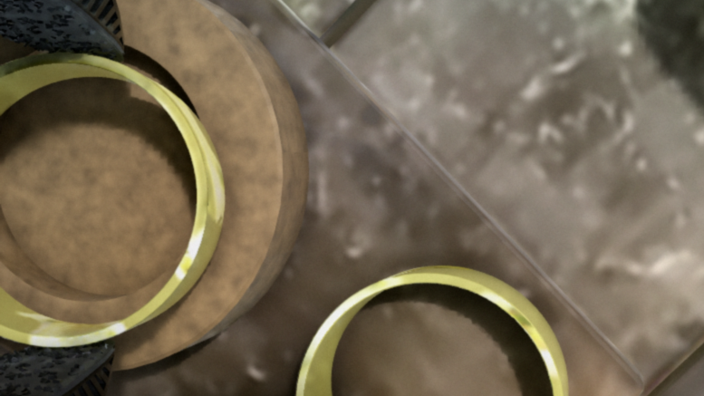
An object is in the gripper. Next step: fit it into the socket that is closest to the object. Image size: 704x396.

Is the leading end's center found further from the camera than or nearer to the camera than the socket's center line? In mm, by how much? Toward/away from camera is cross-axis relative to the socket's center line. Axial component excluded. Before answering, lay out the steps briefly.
Leading end at (92, 200), socket at (85, 170)
Gap along the axis ≈ 6.4 mm
Pushed straight in, it lands at (108, 198)
Its miss has a component of 21.3 px nearer to the camera
Scale that way ≈ 4.69 px/mm
Offset = 21.3 / 4.69 = 4.5 mm
=> 4.5 mm nearer
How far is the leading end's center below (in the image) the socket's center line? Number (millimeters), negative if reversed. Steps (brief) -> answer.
Leading end at (92, 200), socket at (85, 170)
Gap along the axis ≈ 6.4 mm
Pushed straight in, it lands at (108, 198)
Its miss has a component of 29.5 px toward the bottom of the picture
Scale that way ≈ 4.99 px/mm
Offset = 29.5 / 4.99 = 5.9 mm
=> +5.9
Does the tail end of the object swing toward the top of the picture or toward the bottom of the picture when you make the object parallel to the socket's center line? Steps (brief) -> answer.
Leading end at (92, 200)
20 mm back along its center line: (60, 198)
If it were straight, that would be at (36, 204)
The difference has a component of 4.4 px toward the top of the picture
At about 5.71 px/mm, that's 4.4 / 5.71 = 0.8 mm
Its tail end leans asin(0.8 / 20) = 2° that way, so its leading end points toward the bottom of the picture
=> down
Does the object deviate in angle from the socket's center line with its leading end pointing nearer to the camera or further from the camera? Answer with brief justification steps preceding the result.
Leading end at (92, 200)
20 mm back along its center line: (60, 198)
If it were straight, that would be at (36, 204)
The difference has a component of 23.3 px nearer to the camera
At about 5.32 px/mm, that's 23.3 / 5.32 = 4.4 mm
Its tail end leans asin(4.4 / 20) = 13° that way, so its leading end points further from the camera
=> further
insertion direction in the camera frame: [0.14, -0.03, 0.99]
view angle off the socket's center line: 28°
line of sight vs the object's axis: 15°
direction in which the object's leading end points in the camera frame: [-0.07, 0.02, 1.00]
